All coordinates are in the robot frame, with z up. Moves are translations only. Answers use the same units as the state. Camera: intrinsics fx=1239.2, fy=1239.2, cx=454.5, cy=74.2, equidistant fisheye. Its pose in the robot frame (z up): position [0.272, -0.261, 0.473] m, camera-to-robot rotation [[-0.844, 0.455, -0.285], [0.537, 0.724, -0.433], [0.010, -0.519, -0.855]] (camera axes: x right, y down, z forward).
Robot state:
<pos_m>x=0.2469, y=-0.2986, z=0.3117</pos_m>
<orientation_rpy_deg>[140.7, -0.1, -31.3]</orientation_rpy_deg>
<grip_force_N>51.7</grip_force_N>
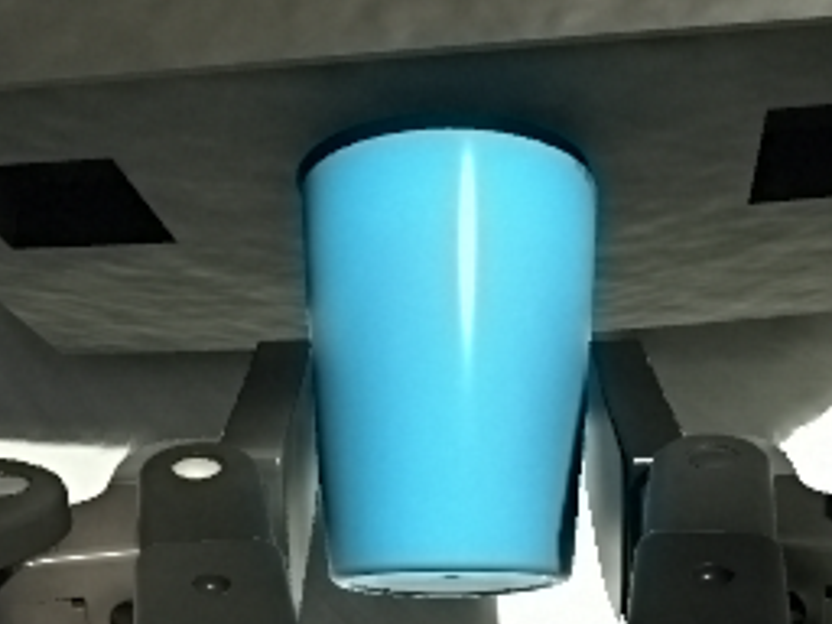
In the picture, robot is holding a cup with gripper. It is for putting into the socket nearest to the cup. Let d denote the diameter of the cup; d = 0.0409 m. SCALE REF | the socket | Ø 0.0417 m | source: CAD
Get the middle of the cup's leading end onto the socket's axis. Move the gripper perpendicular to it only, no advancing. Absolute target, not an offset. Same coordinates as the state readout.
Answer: x=0.2475, y=-0.2990, z=0.3094
